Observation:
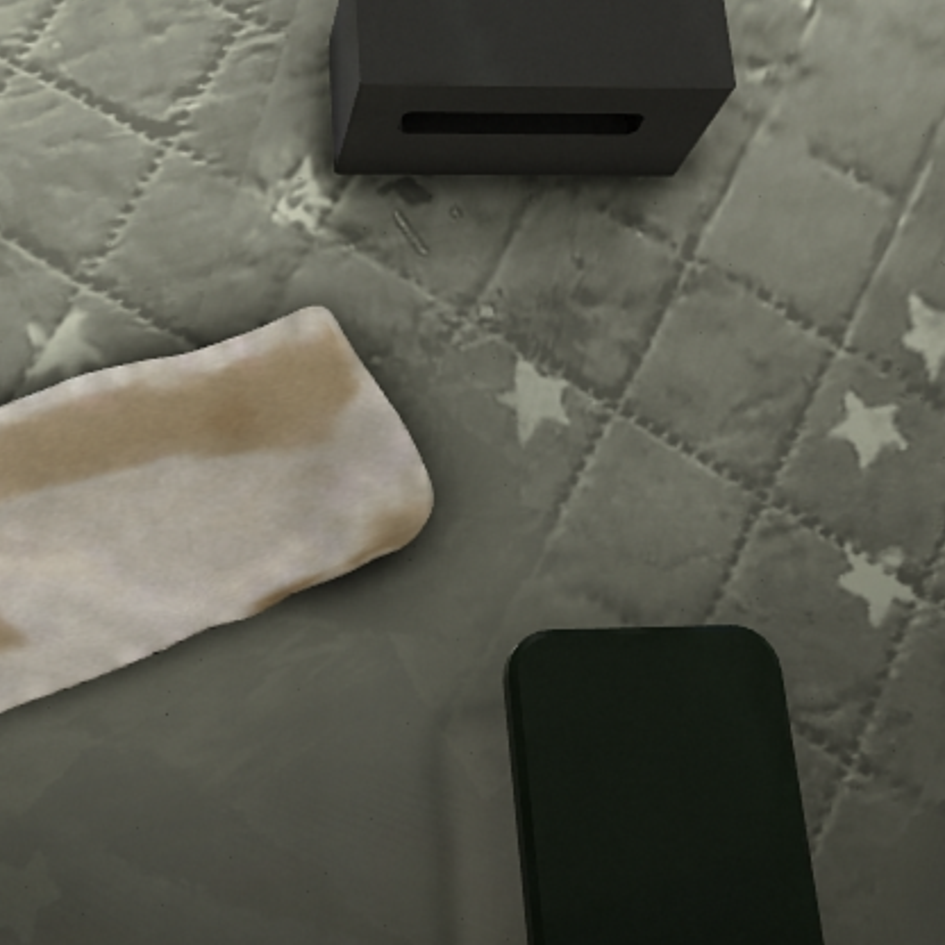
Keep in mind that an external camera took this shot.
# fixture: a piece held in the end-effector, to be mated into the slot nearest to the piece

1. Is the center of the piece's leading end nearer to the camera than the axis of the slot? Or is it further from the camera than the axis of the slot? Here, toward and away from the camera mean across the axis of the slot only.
Nearer
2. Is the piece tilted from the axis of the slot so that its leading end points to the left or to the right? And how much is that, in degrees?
1° left
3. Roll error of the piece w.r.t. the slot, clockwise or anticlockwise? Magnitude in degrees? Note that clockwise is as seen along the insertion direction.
0°
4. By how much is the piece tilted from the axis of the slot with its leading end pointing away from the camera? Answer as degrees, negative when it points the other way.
+1
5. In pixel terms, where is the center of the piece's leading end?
[636, 630]
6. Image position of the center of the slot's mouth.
[520, 123]
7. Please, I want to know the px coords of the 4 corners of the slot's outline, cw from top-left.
[402, 111], [647, 114], [634, 135], [395, 133]
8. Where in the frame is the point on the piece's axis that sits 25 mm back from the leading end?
[649, 735]
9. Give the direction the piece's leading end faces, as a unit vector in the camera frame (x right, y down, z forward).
[-0.04, -0.91, 0.41]
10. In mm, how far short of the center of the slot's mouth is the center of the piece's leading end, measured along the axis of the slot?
148.1 mm
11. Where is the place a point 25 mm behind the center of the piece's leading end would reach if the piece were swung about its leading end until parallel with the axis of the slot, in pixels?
[647, 735]
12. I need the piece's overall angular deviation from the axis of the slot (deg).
2
